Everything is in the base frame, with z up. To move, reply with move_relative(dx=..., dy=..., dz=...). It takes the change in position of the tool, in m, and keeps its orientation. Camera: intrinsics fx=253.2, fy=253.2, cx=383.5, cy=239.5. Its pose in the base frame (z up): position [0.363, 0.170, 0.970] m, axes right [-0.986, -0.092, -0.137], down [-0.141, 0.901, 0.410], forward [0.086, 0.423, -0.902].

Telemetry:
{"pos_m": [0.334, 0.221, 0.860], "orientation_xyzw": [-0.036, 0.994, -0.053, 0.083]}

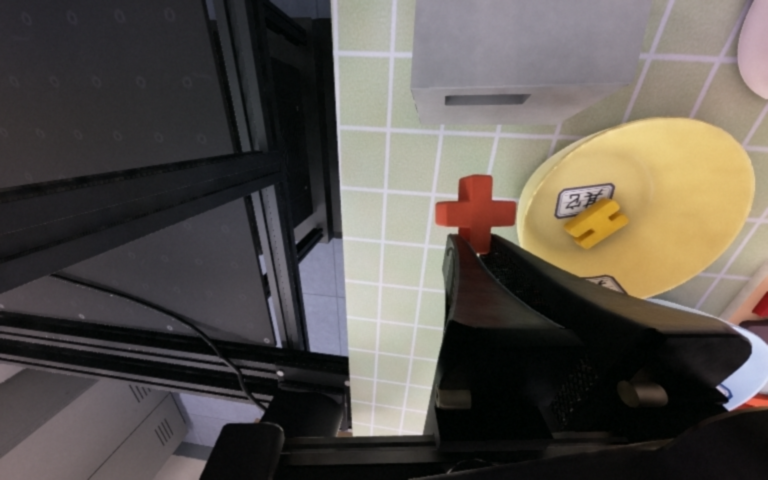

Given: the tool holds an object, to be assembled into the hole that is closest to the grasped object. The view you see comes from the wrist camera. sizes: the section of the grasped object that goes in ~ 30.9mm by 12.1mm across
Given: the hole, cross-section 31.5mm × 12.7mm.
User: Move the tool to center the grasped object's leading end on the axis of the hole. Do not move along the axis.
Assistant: move_relative(dx=0.000, dy=0.000, dz=0.001)
